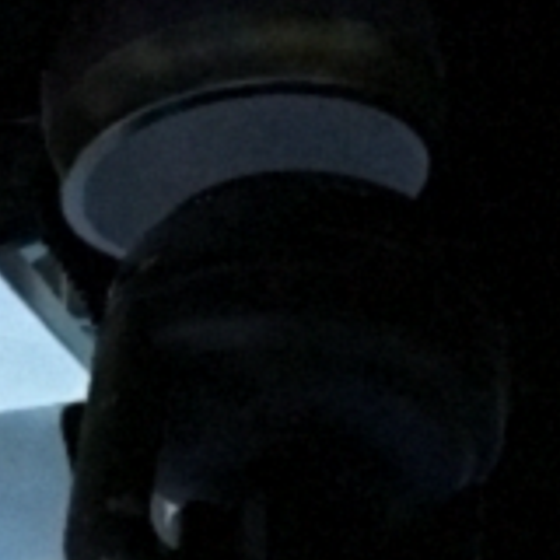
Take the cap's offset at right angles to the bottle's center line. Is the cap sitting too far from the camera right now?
Yes
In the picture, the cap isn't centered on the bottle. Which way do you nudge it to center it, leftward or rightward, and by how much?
Leftward, 7.4 mm
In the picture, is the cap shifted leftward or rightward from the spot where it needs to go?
It's shifted rightward.
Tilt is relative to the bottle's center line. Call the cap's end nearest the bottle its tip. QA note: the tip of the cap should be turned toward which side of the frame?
Left
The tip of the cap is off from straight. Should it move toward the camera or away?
toward
